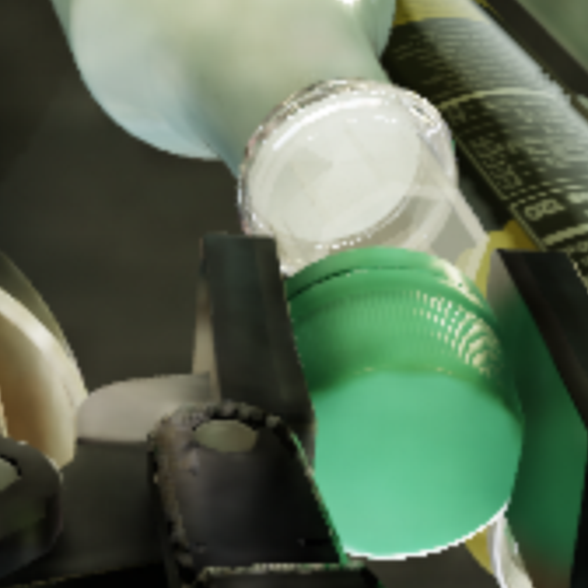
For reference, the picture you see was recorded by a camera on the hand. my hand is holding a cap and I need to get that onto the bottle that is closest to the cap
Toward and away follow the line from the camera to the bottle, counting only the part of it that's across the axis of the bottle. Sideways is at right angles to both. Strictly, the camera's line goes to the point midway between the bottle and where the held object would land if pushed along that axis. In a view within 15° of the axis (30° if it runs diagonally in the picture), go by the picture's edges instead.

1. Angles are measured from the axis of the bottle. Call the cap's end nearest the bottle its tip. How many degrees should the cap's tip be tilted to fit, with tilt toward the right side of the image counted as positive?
-12°
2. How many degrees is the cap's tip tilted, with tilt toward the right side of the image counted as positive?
12°
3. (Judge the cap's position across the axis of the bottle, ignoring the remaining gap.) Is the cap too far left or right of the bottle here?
left
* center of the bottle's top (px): [397, 262]
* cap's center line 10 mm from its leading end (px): [385, 409]
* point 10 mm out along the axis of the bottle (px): [431, 315]
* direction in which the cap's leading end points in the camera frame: [0.02, -0.50, 0.86]
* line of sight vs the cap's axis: 40°
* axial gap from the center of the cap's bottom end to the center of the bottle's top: 11.8 mm
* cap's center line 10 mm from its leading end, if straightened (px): [406, 404]
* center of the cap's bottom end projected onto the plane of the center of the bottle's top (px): [335, 280]
